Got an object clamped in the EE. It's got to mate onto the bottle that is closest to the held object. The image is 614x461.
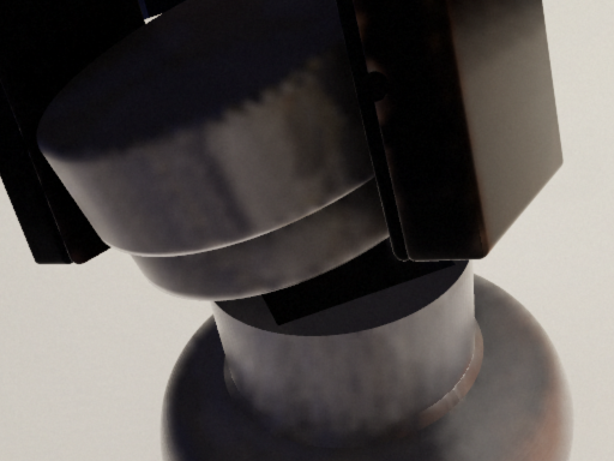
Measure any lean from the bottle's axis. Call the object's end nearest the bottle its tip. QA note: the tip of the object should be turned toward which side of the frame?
Left
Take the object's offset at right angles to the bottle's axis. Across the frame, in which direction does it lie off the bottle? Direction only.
left
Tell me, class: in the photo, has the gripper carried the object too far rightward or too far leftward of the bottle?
It has carried it too far leftward.
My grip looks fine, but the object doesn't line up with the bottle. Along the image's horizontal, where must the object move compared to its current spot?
To the right of it.
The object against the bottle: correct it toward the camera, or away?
away
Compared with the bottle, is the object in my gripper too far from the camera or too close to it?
It's too close to the camera.
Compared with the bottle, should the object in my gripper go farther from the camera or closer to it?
It should go farther from the camera.
